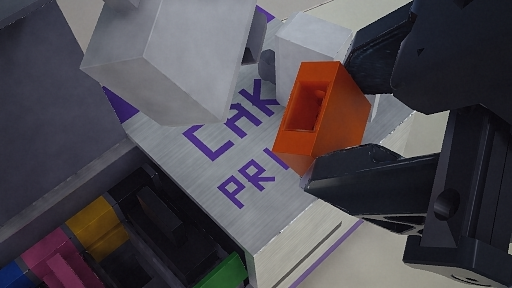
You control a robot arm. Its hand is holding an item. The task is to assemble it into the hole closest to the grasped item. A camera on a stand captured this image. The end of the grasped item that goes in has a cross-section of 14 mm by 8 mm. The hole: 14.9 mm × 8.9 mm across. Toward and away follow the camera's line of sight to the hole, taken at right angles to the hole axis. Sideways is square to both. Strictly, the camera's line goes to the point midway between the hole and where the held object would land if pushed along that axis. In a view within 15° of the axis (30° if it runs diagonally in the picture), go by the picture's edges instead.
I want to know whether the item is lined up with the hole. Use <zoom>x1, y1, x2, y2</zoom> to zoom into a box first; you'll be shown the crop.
<zoom>170, 0, 350, 180</zoom>
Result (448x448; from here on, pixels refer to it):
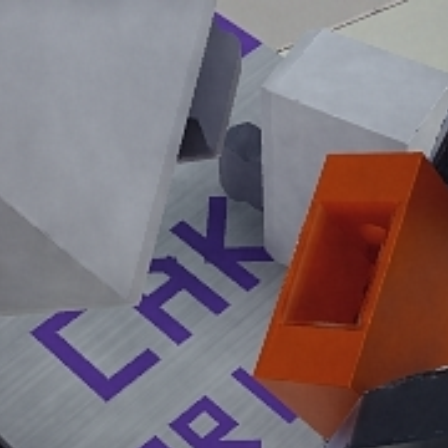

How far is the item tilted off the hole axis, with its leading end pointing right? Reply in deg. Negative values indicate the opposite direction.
-1

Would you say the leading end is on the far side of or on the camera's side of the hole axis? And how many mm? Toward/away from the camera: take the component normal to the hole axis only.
far side, 2 mm

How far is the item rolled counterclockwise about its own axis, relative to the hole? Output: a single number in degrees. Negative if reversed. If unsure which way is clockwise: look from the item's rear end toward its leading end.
7

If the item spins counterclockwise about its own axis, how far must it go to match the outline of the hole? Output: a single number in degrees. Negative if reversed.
-7
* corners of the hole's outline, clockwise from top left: (322, 205), (393, 205), (357, 324), (285, 320)
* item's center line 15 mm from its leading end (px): (133, 32)
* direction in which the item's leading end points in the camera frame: [0.52, 0.43, 0.74]
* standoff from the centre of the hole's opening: 29 mm
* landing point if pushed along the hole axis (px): (335, 247)
